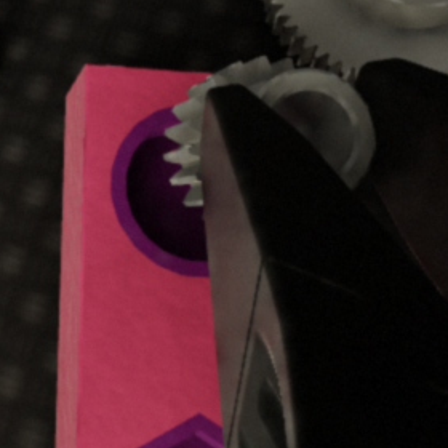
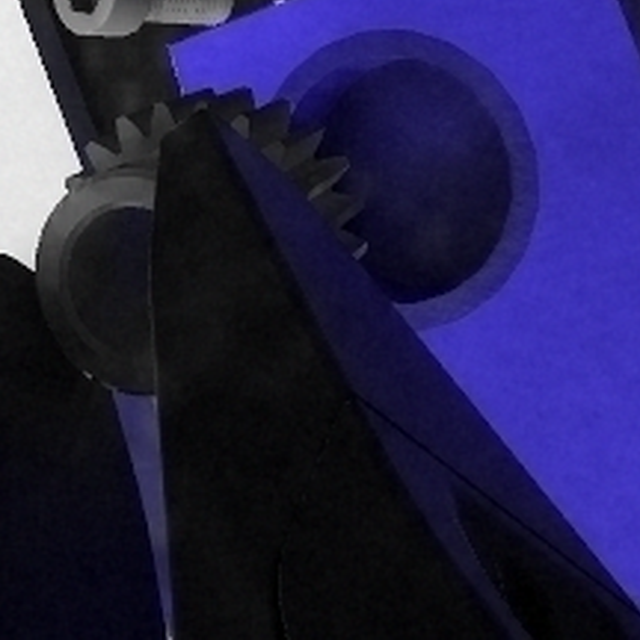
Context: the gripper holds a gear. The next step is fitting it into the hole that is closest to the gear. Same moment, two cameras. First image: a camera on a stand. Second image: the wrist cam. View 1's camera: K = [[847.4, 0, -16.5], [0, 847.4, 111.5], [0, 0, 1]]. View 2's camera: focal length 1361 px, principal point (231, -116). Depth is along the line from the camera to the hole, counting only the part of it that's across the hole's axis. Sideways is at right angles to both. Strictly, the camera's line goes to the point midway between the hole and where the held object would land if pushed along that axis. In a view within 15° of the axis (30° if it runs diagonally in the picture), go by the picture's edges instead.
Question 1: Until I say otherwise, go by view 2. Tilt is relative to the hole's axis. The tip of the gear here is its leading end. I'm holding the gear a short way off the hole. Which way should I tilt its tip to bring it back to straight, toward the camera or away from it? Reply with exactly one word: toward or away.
toward
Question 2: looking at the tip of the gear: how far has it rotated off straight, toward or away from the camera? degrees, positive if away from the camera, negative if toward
+2°
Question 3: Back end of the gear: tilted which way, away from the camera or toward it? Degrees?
Toward the camera, 2°
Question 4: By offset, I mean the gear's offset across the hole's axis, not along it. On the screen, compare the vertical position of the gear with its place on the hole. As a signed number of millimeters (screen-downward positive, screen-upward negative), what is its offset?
+1 mm
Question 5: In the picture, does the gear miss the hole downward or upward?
It misses downward in the picture.
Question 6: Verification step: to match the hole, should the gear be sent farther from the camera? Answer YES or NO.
NO
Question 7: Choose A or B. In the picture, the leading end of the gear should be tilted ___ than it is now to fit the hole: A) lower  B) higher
A
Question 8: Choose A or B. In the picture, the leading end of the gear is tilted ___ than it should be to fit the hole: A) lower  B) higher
B
